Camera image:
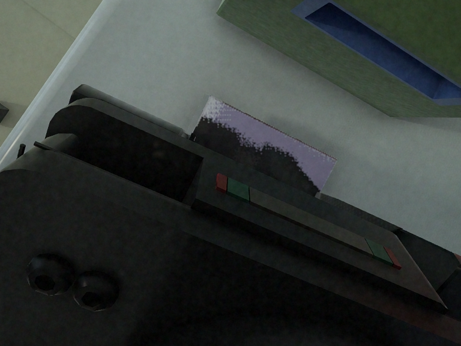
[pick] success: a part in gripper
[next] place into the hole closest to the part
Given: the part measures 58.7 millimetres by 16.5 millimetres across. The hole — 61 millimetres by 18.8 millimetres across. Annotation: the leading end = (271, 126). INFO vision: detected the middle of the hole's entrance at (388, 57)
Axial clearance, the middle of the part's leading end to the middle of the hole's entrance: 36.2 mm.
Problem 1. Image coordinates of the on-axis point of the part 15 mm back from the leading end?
(255, 159)
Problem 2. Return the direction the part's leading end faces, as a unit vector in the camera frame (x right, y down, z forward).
[0.44, -0.89, -0.14]
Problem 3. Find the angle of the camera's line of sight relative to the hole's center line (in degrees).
68°
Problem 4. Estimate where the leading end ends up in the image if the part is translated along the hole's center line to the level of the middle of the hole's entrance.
(311, 45)
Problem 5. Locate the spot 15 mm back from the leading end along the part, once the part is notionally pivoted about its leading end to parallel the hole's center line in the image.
(255, 159)
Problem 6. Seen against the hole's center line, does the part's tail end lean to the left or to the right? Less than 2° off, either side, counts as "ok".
ok
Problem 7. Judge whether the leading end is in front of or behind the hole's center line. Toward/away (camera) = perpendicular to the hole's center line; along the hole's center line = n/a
Behind
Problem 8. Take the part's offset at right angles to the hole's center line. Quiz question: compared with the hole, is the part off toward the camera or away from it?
Away from it
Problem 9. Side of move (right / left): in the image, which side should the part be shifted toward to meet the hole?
Right
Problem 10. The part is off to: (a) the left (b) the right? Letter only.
a
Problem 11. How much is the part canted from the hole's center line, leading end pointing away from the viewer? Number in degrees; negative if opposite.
-5
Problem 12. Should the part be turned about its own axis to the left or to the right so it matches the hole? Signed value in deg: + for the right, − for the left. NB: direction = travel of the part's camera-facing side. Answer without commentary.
-1
